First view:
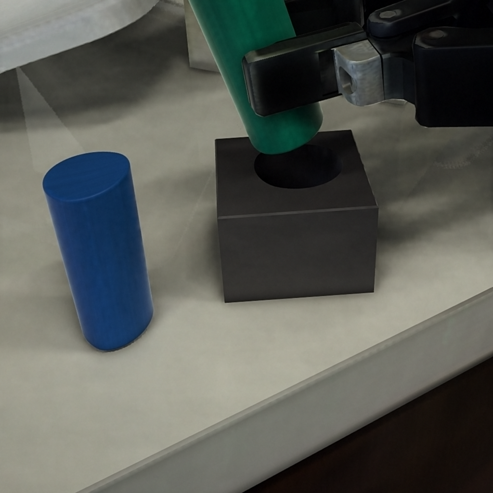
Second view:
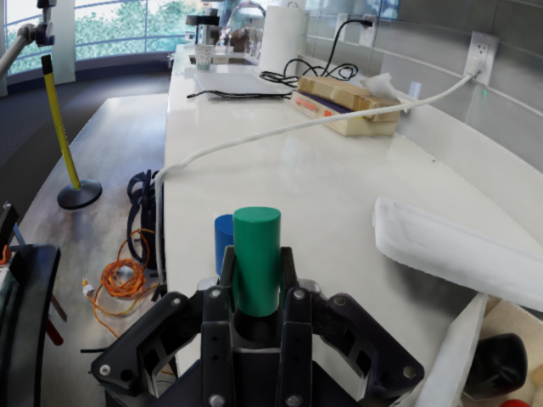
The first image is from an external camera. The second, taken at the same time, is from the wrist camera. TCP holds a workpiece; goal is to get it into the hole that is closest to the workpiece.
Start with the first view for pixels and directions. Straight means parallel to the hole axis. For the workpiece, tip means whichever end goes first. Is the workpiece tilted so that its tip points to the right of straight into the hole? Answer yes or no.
yes

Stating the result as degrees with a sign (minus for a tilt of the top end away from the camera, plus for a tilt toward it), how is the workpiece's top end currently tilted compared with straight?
+11°

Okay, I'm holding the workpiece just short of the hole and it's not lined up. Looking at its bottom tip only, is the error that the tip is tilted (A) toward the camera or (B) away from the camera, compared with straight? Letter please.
B

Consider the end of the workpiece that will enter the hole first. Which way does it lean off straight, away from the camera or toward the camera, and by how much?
Away from the camera, 11°

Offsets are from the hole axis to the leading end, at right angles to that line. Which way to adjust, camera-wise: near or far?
Far.

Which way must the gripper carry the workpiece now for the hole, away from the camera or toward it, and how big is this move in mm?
Away from the camera, 2 mm.

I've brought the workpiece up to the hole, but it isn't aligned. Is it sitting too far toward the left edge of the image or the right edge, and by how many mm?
The left edge, 4 mm

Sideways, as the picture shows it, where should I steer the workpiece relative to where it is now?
Further right

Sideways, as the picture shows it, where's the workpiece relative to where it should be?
Too far left
